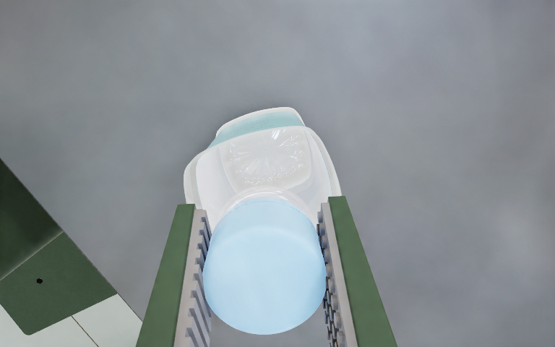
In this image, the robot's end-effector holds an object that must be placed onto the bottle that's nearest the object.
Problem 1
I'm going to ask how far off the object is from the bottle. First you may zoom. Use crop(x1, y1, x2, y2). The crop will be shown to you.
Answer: crop(180, 147, 380, 347)
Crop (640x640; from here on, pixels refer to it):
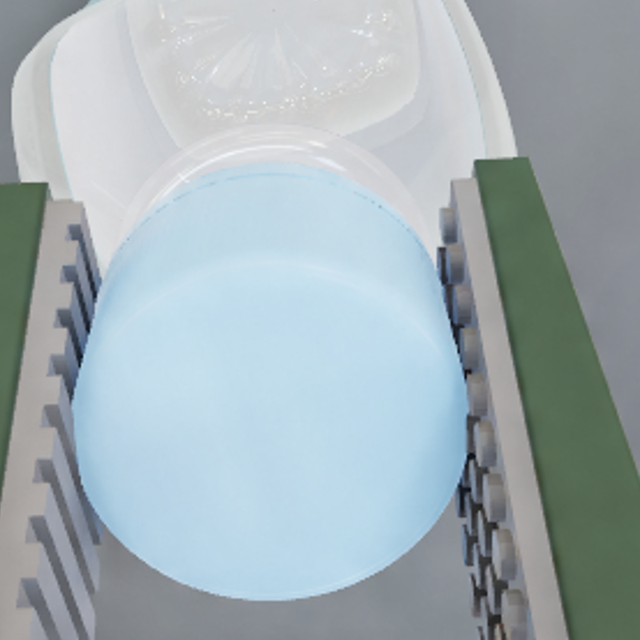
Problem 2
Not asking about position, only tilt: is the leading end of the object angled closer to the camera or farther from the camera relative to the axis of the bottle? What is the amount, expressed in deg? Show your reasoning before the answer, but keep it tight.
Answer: Leading end at (271, 321)
10 mm back along its center line: (271, 380)
If it were straight, that would be at (271, 375)
The difference has a component of 5.2 px farther from the camera
At about 10.89 px/mm, that's 5.2 / 10.89 = 0.5 mm
Its tail end leans asin(0.5 / 10) = 3° that way, so its leading end points closer to the camera
=> closer, 3°
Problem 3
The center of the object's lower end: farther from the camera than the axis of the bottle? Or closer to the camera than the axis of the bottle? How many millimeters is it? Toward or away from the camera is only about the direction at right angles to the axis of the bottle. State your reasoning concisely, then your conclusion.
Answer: Leading end at (271, 321), bottle at (273, 282)
Gap along the axis ≈ 13.9 mm
Pushed straight on, it lands at (272, 261)
Its miss has a component of 20.8 px closer to the camera
Scale that way ≈ 9.03 px/mm
Offset = 20.8 / 9.03 = 2.3 mm
=> closer, 2.3 mm
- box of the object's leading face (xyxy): [99, 161, 443, 468]
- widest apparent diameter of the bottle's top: 327 px
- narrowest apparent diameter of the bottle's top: 298 px
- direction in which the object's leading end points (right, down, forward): [-0.03, -0.30, 0.95]
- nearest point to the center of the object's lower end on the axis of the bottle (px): (273, 344)
